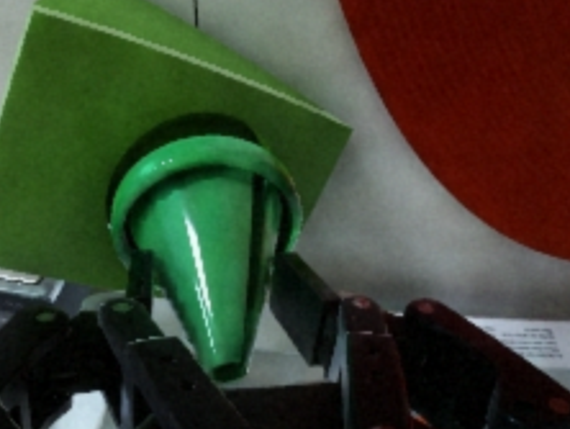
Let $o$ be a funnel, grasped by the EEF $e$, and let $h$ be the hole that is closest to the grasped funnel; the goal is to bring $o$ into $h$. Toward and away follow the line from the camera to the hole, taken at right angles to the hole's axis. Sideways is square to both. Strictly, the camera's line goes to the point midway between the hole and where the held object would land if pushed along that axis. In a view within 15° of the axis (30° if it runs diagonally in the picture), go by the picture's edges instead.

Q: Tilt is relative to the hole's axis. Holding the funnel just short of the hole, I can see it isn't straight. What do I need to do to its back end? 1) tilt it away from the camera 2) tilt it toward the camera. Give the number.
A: 2

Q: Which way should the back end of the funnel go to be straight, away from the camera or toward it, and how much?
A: Toward the camera, 2 degrees.

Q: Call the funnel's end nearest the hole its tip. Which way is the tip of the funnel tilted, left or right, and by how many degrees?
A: Right, 16 degrees

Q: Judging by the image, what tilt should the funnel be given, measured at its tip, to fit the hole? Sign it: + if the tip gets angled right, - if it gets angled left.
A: -16°

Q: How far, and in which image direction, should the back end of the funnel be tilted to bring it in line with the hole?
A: 16° to the right
